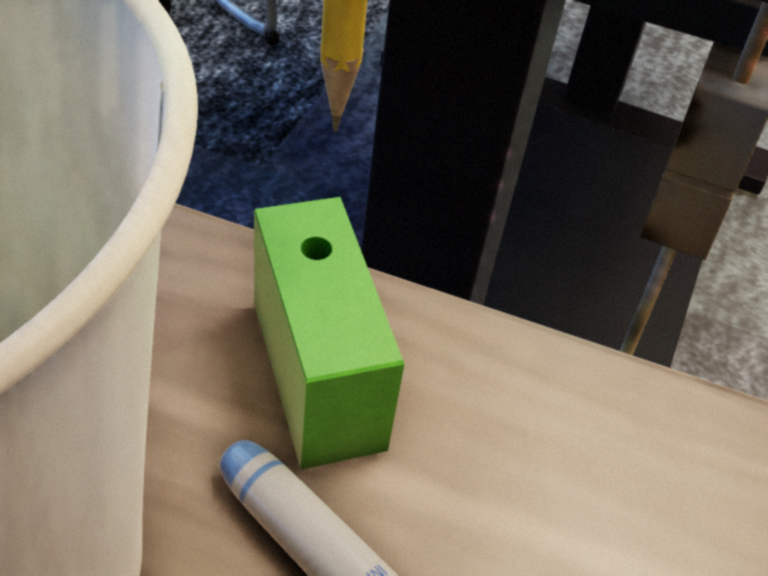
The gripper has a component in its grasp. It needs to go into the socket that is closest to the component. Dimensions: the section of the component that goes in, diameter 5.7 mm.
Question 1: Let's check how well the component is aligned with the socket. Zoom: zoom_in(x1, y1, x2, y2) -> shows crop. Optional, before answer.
zoom_in(150, 0, 550, 400)
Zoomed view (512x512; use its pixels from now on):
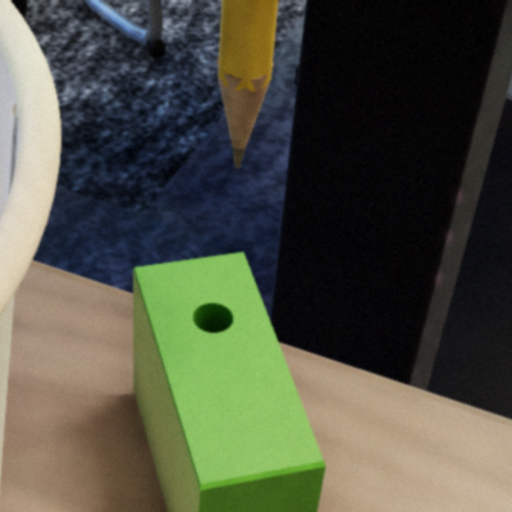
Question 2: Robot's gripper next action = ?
Shift the component 2.0 mm left and 5.0 mm towards the camera. Then slide it straight in.
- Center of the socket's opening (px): (213, 317)
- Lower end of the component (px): (237, 167)
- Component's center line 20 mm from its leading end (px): (246, 46)
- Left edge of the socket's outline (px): (192, 316)
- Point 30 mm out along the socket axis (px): (222, 168)
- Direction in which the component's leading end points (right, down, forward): [-0.10, 0.66, 0.74]
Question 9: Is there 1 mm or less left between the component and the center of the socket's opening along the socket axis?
No
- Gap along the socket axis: 26.3 mm
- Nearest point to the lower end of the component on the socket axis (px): (221, 189)
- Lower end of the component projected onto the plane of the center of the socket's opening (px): (227, 295)
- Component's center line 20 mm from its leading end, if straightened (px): (246, 48)
